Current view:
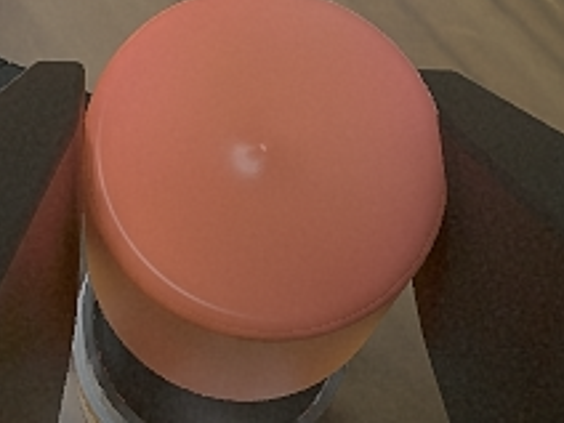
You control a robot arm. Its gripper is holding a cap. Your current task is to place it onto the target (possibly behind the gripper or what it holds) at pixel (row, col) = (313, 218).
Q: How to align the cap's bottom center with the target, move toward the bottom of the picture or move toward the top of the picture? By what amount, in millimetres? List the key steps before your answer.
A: Bottom at (239, 239), target at (218, 313)
Gap along the axis ≈ 4.3 mm
Pushed straight on, it lands at (234, 247)
Its miss has a component of 66.9 px toward the top of the picture
Scale that way ≈ 11.3 px/mm
Offset = 66.9 / 11.3 = 5.9 mm
Answer: down, 5.9 mm
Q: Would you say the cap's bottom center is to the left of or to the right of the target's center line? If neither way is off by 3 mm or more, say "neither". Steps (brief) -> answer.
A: Bottom at (239, 239), target at (218, 313)
Gap along the axis ≈ 4.3 mm
Pushed straight on, it lands at (234, 247)
Its miss has a component of 17.8 px to the right
Scale that way ≈ 10.94 px/mm
Offset = 17.8 / 10.94 = 1.6 mm
Answer: neither
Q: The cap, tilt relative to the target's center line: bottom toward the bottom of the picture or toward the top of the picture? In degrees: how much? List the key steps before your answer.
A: Bottom at (239, 239)
20 mm back along its center line: (260, 167)
If it were straight, that would be at (267, 193)
The difference has a component of 26.3 px toward the top of the picture
At about 13.28 px/mm, that's 26.3 / 13.28 = 2.0 mm
Its top leans asin(2.0 / 20) = 6° that way, so its bottom points toward the bottom of the picture
Answer: down, 6°
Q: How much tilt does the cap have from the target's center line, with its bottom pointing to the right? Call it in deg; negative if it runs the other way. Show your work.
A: Bottom at (239, 239)
20 mm back along its center line: (260, 167)
If it were straight, that would be at (267, 193)
The difference has a component of 6.0 px to the left
At about 13.24 px/mm, that's 6.0 / 13.24 = 0.5 mm
Its top leans asin(0.5 / 20) = 1° that way, so its bottom points to the right
Answer: 1
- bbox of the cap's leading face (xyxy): [85, 94, 392, 401]
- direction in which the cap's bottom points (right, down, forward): [-0.01, 0.49, 0.87]
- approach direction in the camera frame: [-0.04, 0.40, 0.91]
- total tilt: 6°
